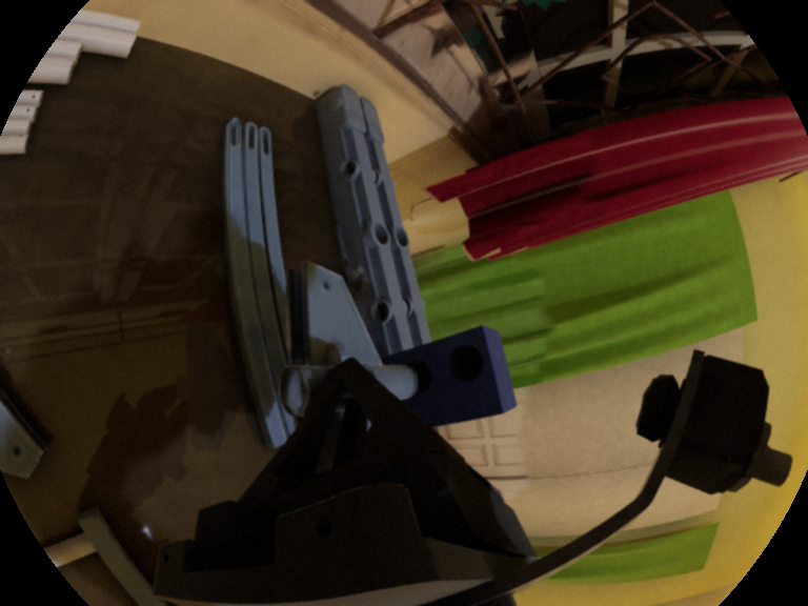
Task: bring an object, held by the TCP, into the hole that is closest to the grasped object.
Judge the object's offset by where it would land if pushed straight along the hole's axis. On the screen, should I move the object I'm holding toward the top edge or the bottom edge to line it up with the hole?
top

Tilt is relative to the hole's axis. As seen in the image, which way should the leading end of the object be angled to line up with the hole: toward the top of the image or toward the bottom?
bottom

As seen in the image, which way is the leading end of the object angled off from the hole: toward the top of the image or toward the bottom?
top

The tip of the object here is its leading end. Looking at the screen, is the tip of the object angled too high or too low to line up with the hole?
Too high
